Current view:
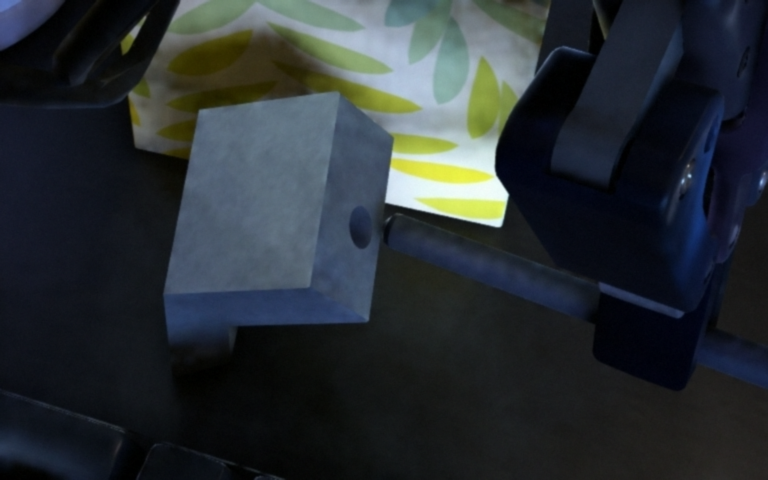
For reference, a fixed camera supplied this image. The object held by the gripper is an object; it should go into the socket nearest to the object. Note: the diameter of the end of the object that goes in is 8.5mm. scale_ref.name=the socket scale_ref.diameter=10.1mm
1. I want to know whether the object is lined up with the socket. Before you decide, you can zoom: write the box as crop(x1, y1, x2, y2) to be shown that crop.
crop(340, 100, 510, 270)
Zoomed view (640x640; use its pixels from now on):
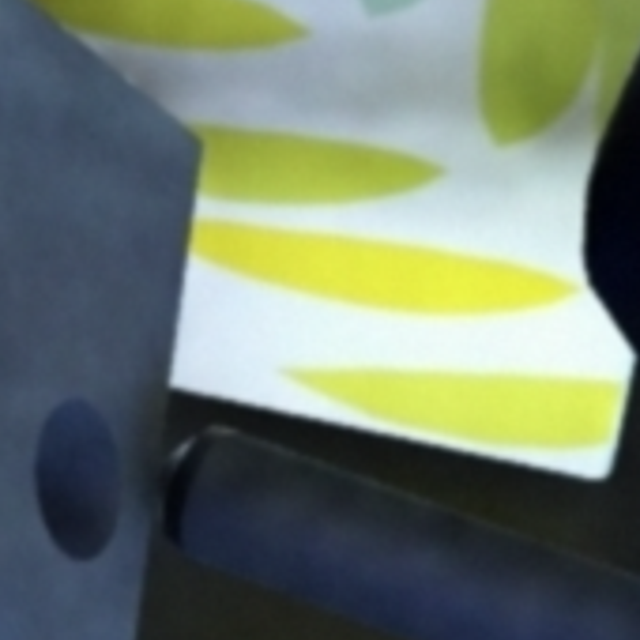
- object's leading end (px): (164, 476)
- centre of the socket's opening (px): (79, 479)
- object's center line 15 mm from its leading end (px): (373, 553)
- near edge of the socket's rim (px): (35, 482)
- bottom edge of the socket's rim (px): (84, 561)
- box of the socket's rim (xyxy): [35, 398, 121, 560]
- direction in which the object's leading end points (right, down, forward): [-0.86, -0.32, 0.40]
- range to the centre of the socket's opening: 30.2 cm
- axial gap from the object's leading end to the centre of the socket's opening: 1.4 mm
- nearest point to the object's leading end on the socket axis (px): (98, 478)
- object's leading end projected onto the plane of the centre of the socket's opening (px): (145, 477)
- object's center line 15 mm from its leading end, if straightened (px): (373, 461)
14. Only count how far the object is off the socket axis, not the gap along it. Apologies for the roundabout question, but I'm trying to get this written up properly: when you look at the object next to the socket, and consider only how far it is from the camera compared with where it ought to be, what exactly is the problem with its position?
It's too far from the camera
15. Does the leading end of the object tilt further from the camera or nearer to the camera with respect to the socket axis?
nearer
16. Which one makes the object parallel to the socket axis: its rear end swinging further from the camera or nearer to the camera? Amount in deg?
5.2° nearer
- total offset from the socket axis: 8.0 mm
